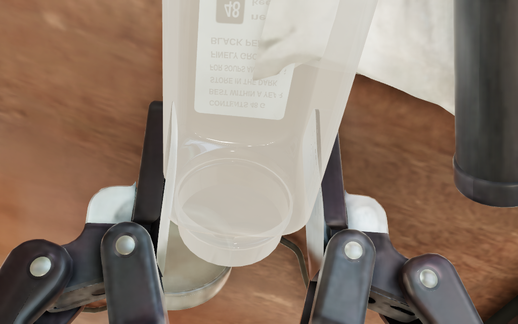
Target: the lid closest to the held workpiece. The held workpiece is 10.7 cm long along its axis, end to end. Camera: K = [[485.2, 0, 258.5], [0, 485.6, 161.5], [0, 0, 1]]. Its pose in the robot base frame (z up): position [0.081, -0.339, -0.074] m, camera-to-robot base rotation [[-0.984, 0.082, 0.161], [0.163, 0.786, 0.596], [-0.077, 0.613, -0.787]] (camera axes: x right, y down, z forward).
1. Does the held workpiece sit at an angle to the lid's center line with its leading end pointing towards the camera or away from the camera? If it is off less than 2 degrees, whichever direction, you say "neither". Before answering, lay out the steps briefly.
Leading end at [231, 222]
50 mm back along its center line: [247, 107]
If it were straight, that would be at [249, 100]
The difference has a component of 6.9 px towards the camera
At about 1.93 px/mm, that's 6.9 / 1.93 = 3.6 mm
Its back end leans asin(3.6 / 50) = 4° that way, so its leading end points away from the camera
So: away
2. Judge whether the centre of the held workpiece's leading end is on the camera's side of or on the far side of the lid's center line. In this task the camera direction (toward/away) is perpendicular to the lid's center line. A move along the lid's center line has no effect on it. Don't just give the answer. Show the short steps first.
Leading end at [231, 222], lid at [175, 243]
Gap along the axis ≈ 17.4 mm
Pushed straight in, it lands at [226, 255]
Its miss has a component of 7.8 px towards the camera
Scale that way ≈ 2.1 px/mm
Offset = 7.8 / 2.1 = 3.7 mm
So: camera's side
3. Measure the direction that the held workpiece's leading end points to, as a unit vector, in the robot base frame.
[0.30, 0.95, -0.08]
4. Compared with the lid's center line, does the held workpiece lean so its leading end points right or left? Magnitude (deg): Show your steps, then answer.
Leading end at [231, 222]
50 mm back along its center line: [247, 107]
If it were straight, that would be at [249, 100]
The difference has a component of 2.4 px left
At about 3.58 px/mm, that's 2.4 / 3.58 = 0.7 mm
Its back end leans asin(0.7 / 50) = 1° that way, so its leading end points right
So: 1 degree right
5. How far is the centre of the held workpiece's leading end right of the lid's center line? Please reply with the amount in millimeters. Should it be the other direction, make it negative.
+18.9
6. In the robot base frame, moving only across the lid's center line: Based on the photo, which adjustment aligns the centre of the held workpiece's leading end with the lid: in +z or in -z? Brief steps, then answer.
Move right ≈ -18.9 mm, along [-0.95, 0.30, -0.09]
Move away from the camera ≈ 3.7 mm, along [0.09, -0.04, -1.00]
z: -18.9 × -0.09 + 3.7 × -1.0 = -2.0 mm
So: -z
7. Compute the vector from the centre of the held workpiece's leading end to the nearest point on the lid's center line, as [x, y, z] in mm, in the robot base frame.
[18.2, -5.8, -1.9]
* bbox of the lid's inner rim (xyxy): [116, 203, 232, 290]
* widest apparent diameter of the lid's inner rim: 116 px
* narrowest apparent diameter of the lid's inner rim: 86 px
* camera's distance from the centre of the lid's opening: 18.5 cm
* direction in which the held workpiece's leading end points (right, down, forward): [-0.13, 0.72, 0.68]
